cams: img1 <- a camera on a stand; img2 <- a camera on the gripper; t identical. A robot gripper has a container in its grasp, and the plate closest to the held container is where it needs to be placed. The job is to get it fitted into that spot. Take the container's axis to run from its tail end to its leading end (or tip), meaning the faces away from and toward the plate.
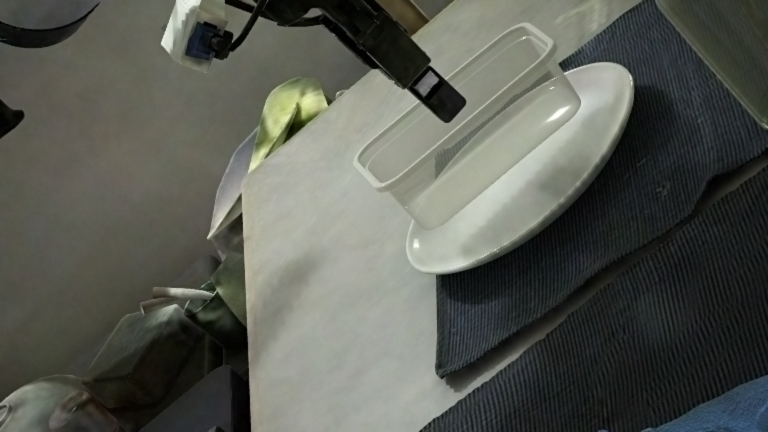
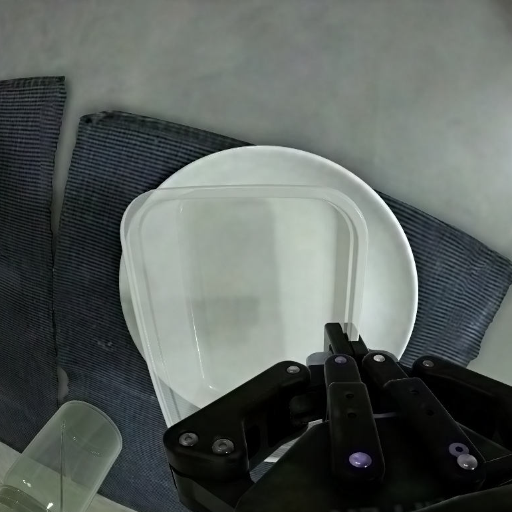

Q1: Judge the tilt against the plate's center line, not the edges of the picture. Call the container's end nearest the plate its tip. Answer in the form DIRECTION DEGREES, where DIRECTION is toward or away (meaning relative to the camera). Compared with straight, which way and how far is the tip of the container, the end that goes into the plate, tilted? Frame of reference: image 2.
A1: toward 4
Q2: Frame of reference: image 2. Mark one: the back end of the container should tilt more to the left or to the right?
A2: left
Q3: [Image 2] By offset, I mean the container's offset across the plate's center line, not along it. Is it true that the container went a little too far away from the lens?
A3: No
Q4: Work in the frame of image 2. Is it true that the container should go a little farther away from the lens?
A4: Yes
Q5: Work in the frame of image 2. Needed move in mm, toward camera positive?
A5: -8.1 mm
